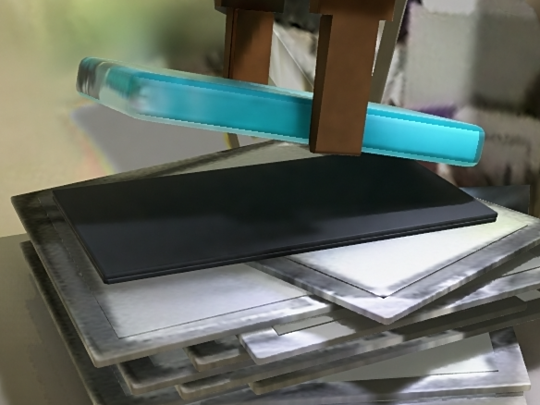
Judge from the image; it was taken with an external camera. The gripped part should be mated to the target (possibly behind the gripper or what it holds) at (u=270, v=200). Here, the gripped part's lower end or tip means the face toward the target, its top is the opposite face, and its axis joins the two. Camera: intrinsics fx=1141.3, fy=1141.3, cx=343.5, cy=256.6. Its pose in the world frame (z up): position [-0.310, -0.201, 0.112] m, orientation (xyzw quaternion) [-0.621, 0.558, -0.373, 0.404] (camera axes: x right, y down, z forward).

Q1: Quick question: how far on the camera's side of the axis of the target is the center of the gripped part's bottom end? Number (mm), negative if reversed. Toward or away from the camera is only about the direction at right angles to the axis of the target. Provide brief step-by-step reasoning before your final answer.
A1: Lower end at (278, 131), target at (270, 200)
Gap along the axis ≈ 17.5 mm
Pushed straight on, it lands at (279, 187)
Its miss has a component of 13.0 px away from the camera
Scale that way ≈ 1.16 px/mm
Offset = 13.0 / 1.16 = 11.2 mm
Answer: -11.2
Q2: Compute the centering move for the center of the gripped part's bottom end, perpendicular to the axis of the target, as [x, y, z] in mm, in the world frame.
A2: [-11.4, 0.7, 0.0]
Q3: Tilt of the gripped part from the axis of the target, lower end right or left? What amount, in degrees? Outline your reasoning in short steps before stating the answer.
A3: Lower end at (278, 131)
10 mm back along its center line: (284, 97)
If it were straight, that would be at (278, 98)
The difference has a component of 5.9 px right
At about 3.43 px/mm, that's 5.9 / 3.43 = 1.7 mm
Its top leans asin(1.7 / 10) = 10° that way, so its lower end points left
Answer: 10° left
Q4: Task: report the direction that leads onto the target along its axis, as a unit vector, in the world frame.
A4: [0.00, 0.00, -1.00]
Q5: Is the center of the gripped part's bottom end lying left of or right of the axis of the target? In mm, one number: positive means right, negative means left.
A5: 2.5
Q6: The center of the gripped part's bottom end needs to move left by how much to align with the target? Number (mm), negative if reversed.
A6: 2.5
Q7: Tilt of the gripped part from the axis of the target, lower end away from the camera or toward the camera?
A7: toward
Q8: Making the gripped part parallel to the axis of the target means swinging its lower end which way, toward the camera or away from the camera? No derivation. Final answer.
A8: away
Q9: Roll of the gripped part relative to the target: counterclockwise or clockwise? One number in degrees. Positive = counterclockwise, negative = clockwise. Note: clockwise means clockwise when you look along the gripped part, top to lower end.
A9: -1
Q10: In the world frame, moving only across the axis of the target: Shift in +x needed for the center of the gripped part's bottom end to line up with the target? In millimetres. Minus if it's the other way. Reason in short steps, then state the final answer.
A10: Move right ≈ -2.5 mm, along [0.16, -0.99, 0.00]
Move away from the camera ≈ -11.2 mm, along [0.99, 0.16, 0.00]
x: -2.5 × 0.16 + -11.2 × 0.99 = -11.5 mm
Answer: -11.5
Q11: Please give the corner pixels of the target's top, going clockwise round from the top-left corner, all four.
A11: (49, 189), (394, 145), (500, 212), (102, 275)
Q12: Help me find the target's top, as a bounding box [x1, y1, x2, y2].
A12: [49, 145, 500, 275]
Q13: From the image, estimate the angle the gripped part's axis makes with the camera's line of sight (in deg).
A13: 86
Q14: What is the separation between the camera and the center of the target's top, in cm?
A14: 33.4 cm
